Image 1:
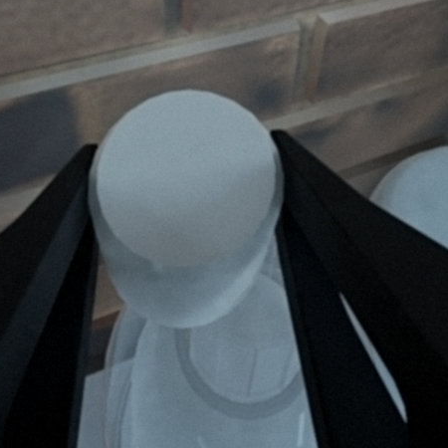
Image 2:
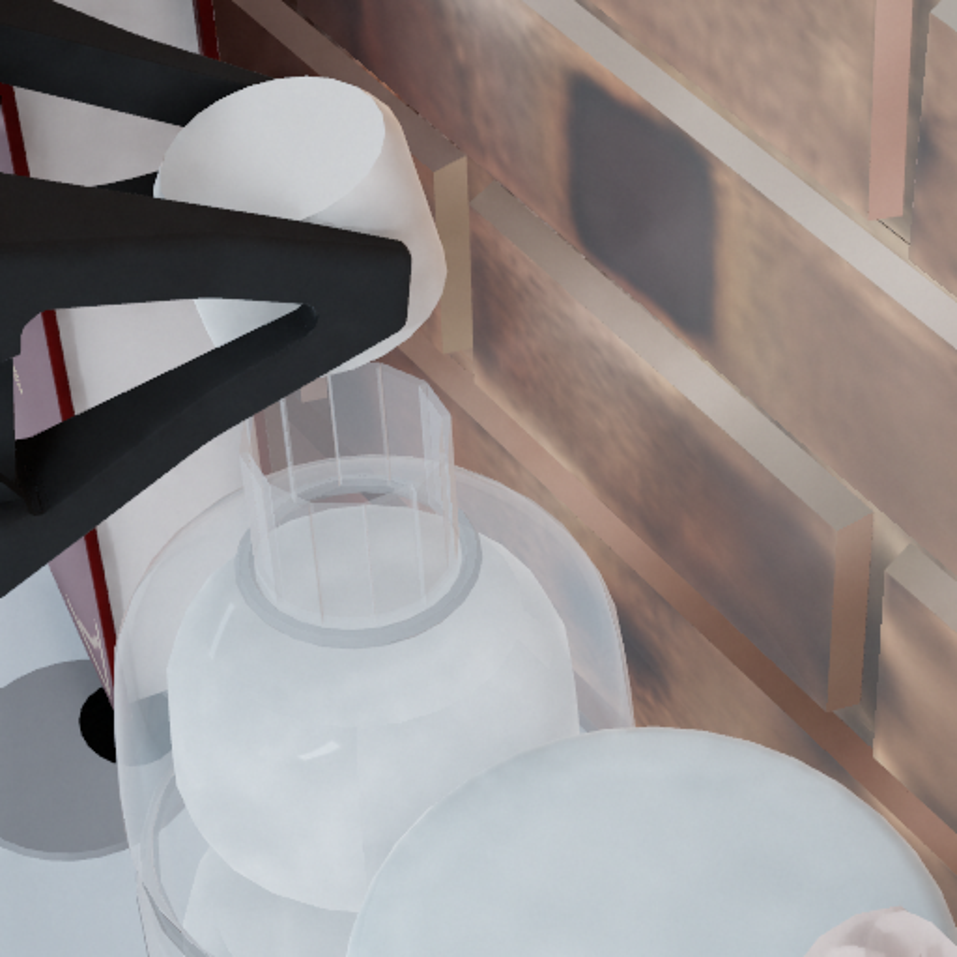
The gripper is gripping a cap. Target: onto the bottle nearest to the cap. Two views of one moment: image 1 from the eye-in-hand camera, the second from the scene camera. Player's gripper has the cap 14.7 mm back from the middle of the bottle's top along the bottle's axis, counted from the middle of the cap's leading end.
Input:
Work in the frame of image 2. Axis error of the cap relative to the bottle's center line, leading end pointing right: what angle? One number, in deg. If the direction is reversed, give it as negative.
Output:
12
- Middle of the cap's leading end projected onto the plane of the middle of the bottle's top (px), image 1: (184, 266)
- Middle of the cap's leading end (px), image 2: (325, 291)
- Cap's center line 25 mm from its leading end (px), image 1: (185, 180)
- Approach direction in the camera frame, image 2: [0.04, 0.70, 0.72]
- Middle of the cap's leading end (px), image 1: (185, 230)
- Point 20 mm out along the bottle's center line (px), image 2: (334, 337)
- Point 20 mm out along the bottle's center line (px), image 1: (260, 224)
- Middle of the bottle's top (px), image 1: (252, 274)

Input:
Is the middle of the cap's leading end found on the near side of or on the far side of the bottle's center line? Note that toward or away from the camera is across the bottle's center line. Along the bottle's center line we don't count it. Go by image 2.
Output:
Far side
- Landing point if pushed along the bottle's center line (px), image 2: (333, 361)

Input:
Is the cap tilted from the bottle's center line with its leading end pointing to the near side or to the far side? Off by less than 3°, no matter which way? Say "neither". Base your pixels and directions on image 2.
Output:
neither
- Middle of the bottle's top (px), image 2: (344, 433)
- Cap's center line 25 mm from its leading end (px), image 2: (276, 173)
